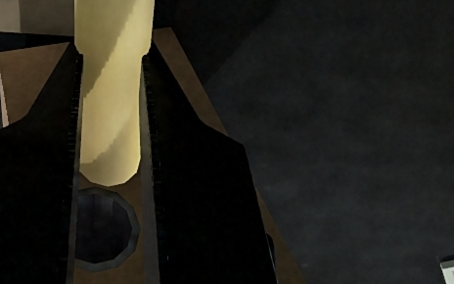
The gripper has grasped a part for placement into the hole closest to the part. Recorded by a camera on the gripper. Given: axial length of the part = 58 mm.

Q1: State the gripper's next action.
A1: Swing the part's back end 2° away from the camera, pivoting on its leading end. Move the part 2 mm left and 3 mm toward the camera. Then push it straight in.
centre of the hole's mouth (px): [94, 226]
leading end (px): [107, 157]
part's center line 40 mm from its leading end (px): [113, 17]
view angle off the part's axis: 36°
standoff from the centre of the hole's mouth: 21 mm
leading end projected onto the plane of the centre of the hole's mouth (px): [104, 215]
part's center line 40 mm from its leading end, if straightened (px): [116, 12]
